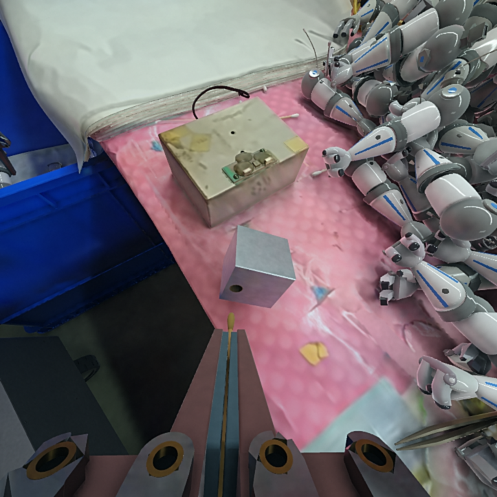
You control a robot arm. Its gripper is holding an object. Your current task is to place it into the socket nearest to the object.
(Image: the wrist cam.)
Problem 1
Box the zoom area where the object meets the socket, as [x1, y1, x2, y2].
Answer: [170, 280, 280, 390]
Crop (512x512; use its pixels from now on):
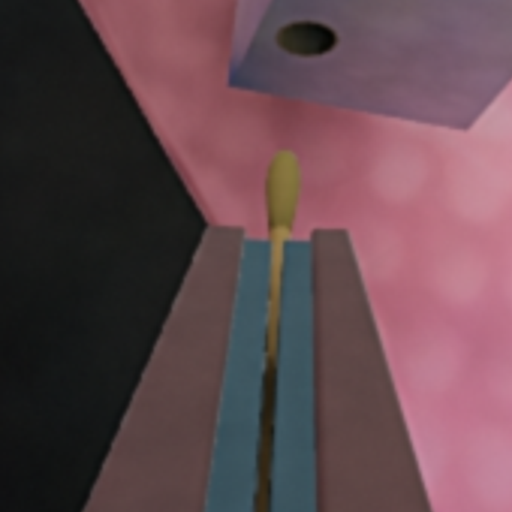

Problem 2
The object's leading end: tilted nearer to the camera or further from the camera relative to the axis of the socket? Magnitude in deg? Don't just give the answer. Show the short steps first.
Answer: If it were straight, the object would be seen about 62° from end-on
It's seen about 47° from end-on
Its tail end leans 62 - 47 = 15° nearer to the camera, so its leading end points further from the camera
Answer: 15° further

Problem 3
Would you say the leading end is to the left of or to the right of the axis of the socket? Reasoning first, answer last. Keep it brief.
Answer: Leading end at (285, 154), socket at (307, 39)
Gap along the axis ≈ 15.7 mm
Pushed straight in, it lands at (290, 59)
Its miss has a component of 15.4 px to the left
Scale that way ≈ 6.59 px/mm
Offset = 15.4 / 6.59 = 2.3 mm
Answer: Left

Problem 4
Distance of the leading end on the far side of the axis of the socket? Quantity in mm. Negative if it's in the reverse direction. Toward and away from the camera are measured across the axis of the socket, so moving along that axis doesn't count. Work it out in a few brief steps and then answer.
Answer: Leading end at (285, 154), socket at (307, 39)
Gap along the axis ≈ 15.7 mm
Pushed straight in, it lands at (290, 59)
Its miss has a component of 21.1 px further from the camera
Scale that way ≈ 3.73 px/mm
Offset = 21.1 / 3.73 = 5.7 mm
Answer: 5.7

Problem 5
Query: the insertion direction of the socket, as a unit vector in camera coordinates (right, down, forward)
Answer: [0.00, -0.70, 0.71]

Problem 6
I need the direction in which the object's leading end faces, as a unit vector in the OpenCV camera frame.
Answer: [-0.02, -0.48, 0.88]

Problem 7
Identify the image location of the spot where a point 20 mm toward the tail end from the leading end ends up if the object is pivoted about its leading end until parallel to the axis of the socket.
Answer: (276, 300)
